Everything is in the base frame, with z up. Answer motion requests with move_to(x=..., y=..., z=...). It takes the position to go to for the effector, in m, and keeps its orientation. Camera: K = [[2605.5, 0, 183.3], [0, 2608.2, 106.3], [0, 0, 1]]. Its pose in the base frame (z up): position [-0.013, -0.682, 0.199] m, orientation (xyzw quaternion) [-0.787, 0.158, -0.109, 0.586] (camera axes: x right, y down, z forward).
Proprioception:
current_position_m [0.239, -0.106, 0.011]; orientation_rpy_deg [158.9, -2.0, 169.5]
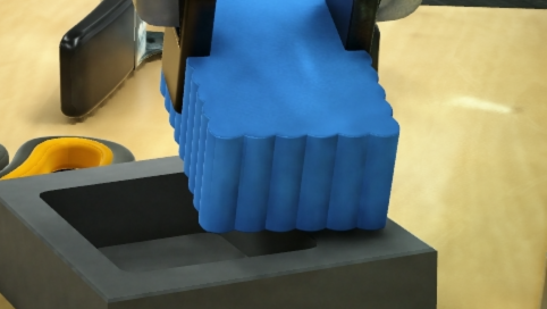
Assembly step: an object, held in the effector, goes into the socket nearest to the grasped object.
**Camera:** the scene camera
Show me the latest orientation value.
[158.9, -2.0, 169.5]
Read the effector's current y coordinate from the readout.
-0.106 m
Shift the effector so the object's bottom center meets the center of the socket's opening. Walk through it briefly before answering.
Now at [0.239, -0.106, 0.011]
Move by [-0.026, 0.001, -0.013]
x: 0.239 - 0.026 = 0.213
y: -0.106 + 0.001 = -0.105
z: 0.011 - 0.013 = -0.002
So: move_to(x=0.213, y=-0.105, z=-0.002)
